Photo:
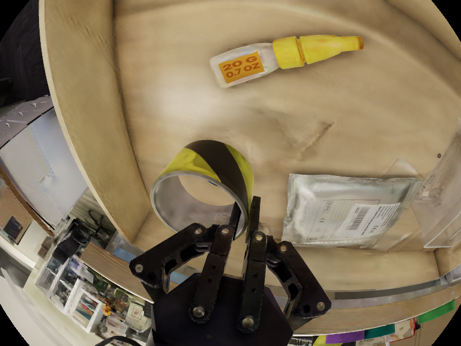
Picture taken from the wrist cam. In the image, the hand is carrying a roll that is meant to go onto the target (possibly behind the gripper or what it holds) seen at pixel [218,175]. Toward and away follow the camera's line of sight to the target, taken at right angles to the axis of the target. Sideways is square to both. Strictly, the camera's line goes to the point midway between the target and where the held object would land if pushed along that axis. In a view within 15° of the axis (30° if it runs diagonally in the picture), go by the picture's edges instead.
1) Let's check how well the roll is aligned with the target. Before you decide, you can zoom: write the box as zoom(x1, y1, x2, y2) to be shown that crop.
zoom(130, 110, 280, 260)
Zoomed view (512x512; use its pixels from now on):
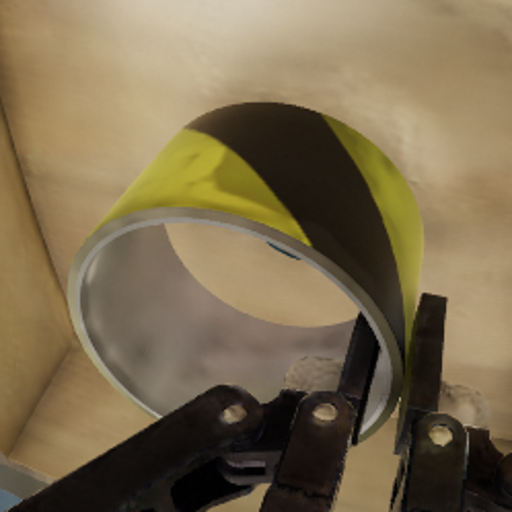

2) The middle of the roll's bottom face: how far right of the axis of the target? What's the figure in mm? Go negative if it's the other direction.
-4.8

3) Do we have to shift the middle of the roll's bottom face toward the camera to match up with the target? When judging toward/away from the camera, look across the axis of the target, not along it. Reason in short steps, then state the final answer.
Leading end at x=280, y=232, target at x=301, y=223
Gap along the axis ≈ 10.6 mm
Pushed straight on, it lands at x=290, y=210
Its miss has a component of 7.2 px toward the camera
Scale that way ≈ 2.25 px/mm
Offset = 7.2 / 2.25 = 3.2 mm
Answer: no

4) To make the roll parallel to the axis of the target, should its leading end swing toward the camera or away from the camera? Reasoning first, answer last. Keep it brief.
If it were straight, the roll would be seen about 46° from end-on
It's seen about 39° from end-on
Its rear end leans 46 - 39 = 7° toward the camera, so its leading end points away from the camera
Answer: toward
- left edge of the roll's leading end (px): x=152, y=175
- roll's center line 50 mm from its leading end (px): x=227, y=349
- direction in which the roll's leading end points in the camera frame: [0.18, -0.55, 0.81]
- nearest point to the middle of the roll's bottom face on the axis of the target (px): x=292, y=245
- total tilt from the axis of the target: 7 degrees
